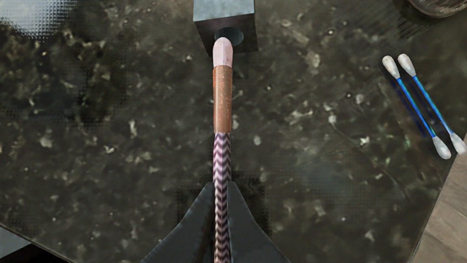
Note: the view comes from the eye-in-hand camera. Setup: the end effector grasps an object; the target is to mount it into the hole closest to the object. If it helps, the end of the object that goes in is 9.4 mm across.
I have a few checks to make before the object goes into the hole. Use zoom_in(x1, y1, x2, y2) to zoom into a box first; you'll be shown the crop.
zoom_in(160, 0, 270, 110)
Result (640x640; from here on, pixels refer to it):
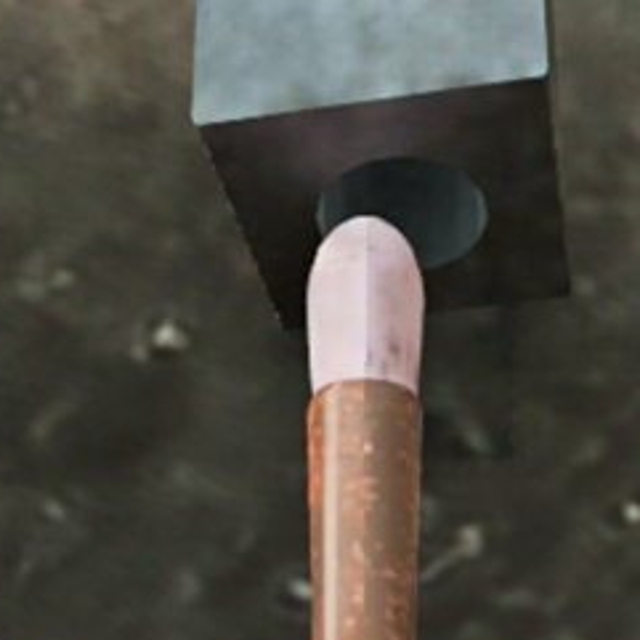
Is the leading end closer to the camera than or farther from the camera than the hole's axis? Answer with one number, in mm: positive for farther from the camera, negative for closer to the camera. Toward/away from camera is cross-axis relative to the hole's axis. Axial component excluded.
-4
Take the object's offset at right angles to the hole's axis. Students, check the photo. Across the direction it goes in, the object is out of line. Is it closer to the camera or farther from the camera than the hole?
Closer
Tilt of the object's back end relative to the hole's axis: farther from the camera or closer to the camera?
Farther
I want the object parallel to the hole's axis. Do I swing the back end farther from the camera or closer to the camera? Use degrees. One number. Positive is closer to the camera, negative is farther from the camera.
10
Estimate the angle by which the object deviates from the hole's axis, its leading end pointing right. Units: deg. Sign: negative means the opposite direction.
1
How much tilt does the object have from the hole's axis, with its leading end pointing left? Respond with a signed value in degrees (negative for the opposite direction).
-1
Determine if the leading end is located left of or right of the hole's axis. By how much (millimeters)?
3 mm left
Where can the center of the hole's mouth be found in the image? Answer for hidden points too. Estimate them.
(402, 217)
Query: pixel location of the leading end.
(366, 223)
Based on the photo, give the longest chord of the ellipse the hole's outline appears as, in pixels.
168
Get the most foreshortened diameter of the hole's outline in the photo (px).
115
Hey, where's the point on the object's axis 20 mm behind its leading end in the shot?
(365, 452)
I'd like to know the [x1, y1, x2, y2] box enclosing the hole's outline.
[318, 157, 485, 271]
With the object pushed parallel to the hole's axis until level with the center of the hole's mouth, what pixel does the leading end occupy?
(365, 188)
